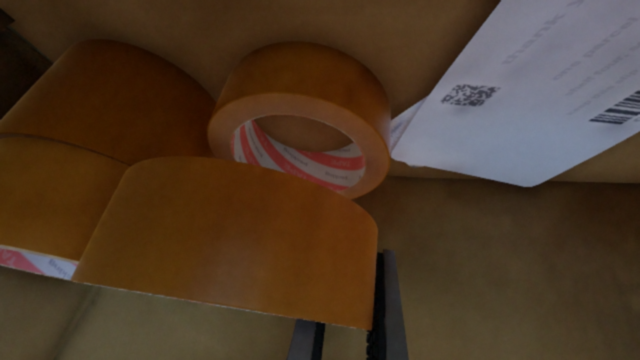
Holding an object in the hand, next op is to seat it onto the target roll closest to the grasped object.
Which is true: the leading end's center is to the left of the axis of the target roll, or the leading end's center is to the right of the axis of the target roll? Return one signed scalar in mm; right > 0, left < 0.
-12.9

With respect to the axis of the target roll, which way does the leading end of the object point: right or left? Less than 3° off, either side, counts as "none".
none

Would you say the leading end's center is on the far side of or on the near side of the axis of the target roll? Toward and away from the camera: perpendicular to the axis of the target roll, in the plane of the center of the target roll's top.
Near side

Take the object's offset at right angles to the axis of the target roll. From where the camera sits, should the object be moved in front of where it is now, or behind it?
behind

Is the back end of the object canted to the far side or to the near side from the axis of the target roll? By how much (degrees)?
Far side, 4°
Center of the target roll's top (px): (297, 162)
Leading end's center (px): (257, 218)
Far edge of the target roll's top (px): (286, 200)
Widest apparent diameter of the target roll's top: 187 px
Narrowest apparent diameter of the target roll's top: 106 px
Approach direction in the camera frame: [0.13, -0.85, 0.51]
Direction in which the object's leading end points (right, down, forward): [0.15, -0.88, 0.44]
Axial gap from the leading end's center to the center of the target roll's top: 43.8 mm
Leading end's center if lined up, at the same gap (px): (282, 236)
